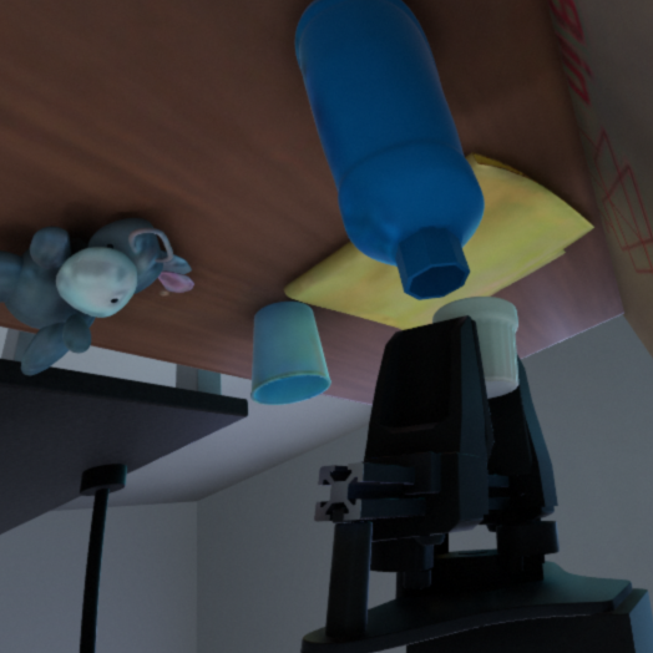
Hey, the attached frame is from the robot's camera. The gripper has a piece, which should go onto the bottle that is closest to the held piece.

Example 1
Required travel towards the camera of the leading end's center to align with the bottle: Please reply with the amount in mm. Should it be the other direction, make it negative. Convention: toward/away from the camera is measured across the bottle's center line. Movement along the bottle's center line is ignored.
8.7
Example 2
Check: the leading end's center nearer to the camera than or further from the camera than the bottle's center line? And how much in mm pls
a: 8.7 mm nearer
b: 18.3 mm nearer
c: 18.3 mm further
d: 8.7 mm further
d
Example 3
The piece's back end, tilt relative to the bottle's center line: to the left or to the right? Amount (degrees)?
left, 11 deg
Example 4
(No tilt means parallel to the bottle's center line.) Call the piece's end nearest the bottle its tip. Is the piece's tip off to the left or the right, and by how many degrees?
The right, 11°
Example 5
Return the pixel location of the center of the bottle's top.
(437, 282)
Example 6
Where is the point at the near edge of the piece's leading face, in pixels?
(469, 295)
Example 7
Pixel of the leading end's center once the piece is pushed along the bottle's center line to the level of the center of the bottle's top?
(465, 287)
